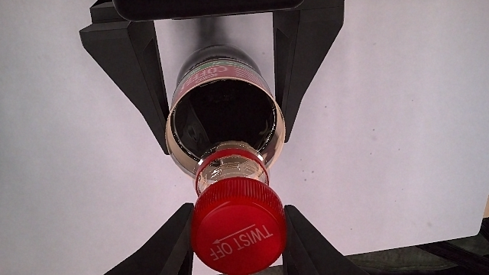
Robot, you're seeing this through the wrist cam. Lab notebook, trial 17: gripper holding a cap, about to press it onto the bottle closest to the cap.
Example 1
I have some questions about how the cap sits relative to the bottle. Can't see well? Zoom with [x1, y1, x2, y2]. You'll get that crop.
[170, 90, 340, 260]
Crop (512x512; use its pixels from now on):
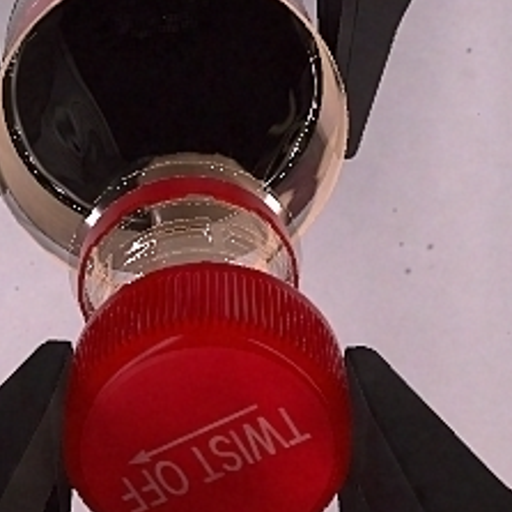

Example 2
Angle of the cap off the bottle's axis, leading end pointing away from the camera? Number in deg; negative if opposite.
3

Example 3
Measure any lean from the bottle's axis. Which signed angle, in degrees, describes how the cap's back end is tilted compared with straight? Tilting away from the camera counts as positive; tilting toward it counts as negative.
-3°

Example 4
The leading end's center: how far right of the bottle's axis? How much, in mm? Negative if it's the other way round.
1

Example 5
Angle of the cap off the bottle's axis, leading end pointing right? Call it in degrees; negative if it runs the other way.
5

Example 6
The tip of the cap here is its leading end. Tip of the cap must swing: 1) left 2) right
1

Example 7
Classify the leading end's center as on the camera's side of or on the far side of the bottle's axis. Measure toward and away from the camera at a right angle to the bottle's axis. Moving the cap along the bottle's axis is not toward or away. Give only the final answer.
camera's side

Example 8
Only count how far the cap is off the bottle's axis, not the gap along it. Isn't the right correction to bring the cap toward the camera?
No
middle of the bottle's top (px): (195, 340)
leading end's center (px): (208, 379)
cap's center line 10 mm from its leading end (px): (207, 438)
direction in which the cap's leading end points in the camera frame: [-0.01, -0.39, 0.92]
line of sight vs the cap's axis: 35°
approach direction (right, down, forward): [-0.10, -0.43, 0.90]
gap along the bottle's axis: 17 mm
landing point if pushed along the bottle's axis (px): (196, 293)
